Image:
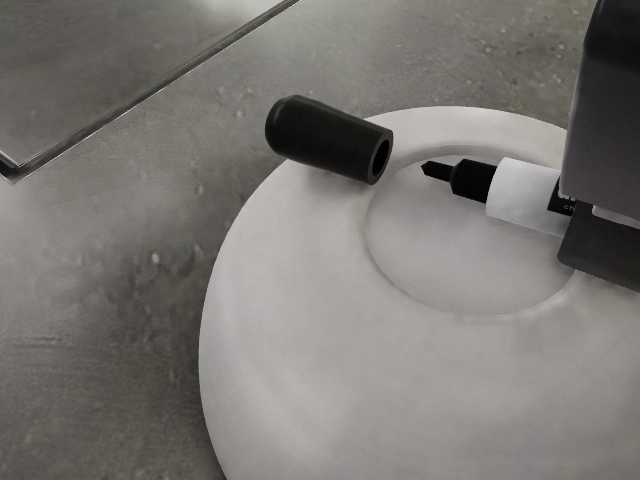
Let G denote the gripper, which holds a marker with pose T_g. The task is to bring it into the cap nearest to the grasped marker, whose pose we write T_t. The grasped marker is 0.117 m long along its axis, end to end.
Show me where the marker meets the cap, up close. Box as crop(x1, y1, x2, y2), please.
crop(350, 30, 560, 240)
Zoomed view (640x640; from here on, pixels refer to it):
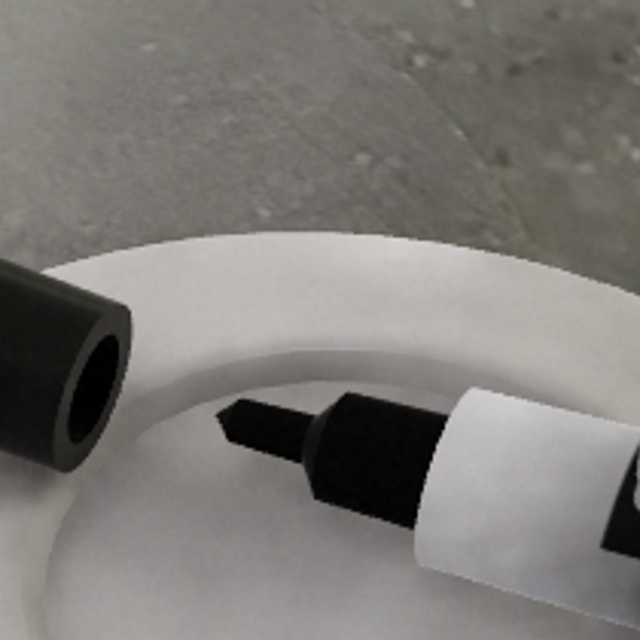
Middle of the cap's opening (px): [93, 389]
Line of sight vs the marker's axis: 71 deg
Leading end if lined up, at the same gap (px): [219, 434]
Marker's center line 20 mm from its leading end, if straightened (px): [434, 491]
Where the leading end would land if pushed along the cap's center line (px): [86, 369]

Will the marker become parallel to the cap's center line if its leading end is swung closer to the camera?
Yes

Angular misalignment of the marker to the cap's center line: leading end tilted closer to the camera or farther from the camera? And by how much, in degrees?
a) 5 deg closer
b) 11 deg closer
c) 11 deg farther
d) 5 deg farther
d

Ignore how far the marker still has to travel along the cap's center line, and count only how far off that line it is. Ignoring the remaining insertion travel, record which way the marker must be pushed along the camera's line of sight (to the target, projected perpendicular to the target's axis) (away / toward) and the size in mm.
Away, 4 mm

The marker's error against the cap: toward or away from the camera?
Toward

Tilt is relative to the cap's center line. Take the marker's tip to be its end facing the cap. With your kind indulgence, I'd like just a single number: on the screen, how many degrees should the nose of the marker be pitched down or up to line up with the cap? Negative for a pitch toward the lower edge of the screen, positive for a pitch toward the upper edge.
+4°

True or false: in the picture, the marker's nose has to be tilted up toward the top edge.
True
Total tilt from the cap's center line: 6 deg
